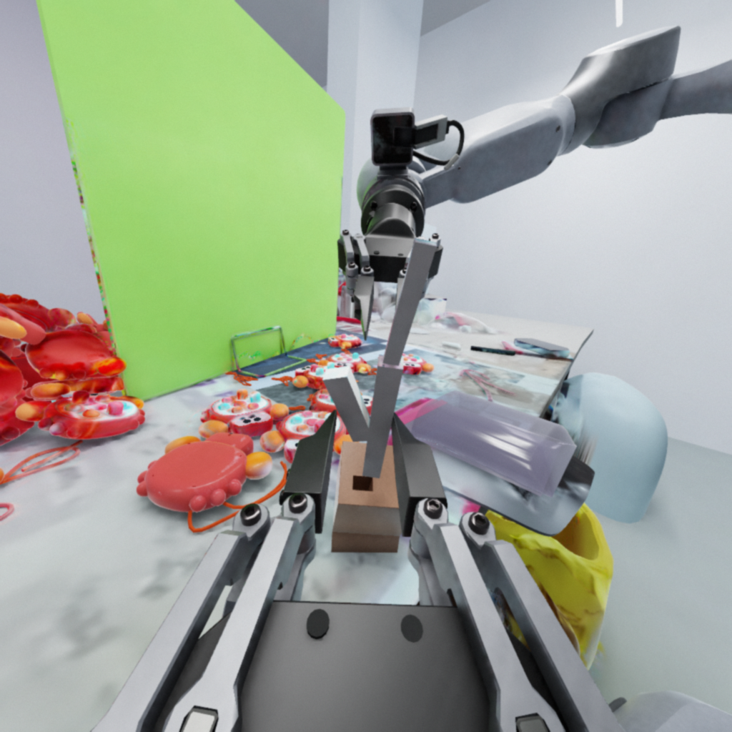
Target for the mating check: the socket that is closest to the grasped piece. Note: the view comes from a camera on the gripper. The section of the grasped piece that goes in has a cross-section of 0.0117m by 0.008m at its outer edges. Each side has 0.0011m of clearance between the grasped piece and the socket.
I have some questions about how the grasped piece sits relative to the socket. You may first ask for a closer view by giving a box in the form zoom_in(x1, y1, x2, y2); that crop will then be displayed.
zoom_in(320, 410, 420, 510)
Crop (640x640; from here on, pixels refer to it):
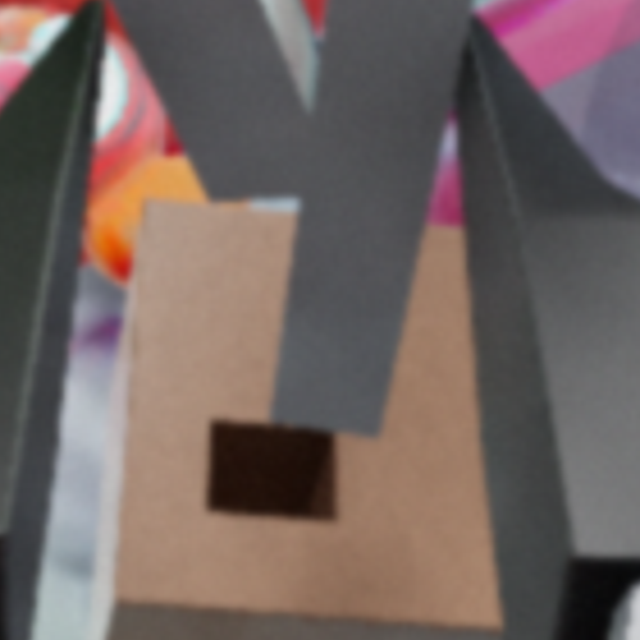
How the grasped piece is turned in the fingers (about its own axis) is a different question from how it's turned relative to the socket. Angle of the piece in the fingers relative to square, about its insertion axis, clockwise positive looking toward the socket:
+6°
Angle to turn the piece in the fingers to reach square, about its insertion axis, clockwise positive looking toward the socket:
-6°
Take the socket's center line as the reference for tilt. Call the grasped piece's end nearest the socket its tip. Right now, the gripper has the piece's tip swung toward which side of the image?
Right
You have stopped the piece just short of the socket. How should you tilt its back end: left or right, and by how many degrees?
Right, 3°
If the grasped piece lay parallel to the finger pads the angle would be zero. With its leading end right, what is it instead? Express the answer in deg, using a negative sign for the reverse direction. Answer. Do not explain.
-2
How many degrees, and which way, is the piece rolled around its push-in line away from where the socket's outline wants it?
6° clockwise.
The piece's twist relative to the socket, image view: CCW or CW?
CW
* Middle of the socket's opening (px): (272,470)
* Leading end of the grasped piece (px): (327,393)
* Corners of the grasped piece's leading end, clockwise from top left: (278,348), (385,365), (378,440), (268,422)
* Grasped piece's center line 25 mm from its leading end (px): (357,252)
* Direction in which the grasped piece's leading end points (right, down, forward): [-0.10, 0.75, 0.65]
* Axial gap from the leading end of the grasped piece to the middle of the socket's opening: 18.4 mm
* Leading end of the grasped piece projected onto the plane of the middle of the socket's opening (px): (299,479)
